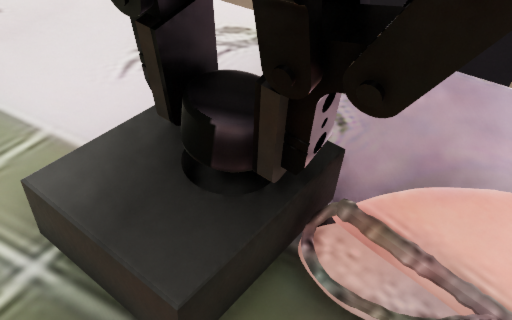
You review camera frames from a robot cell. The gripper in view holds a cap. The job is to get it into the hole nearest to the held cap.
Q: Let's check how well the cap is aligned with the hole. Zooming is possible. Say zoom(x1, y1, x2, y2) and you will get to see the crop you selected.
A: zoom(140, 60, 310, 230)
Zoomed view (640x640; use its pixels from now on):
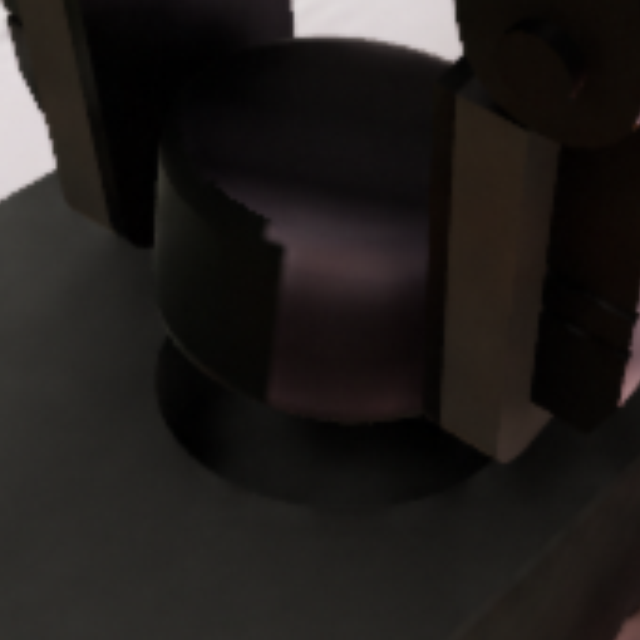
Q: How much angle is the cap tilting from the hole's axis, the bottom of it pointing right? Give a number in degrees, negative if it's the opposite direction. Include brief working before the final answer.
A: Bottom at (337, 309)
10 mm back along its center line: (351, 210)
If it were straight, that would be at (340, 210)
The difference has a component of 10.4 px right
At about 12.88 px/mm, that's 10.4 / 12.88 = 0.8 mm
Its top leans asin(0.8 / 10) = 5° that way, so its bottom points left
Answer: -5
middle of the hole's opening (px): (342, 374)
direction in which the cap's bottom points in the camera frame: [-0.15, 0.74, 0.66]
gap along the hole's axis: 6.6 mm
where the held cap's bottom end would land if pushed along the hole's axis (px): (335, 369)
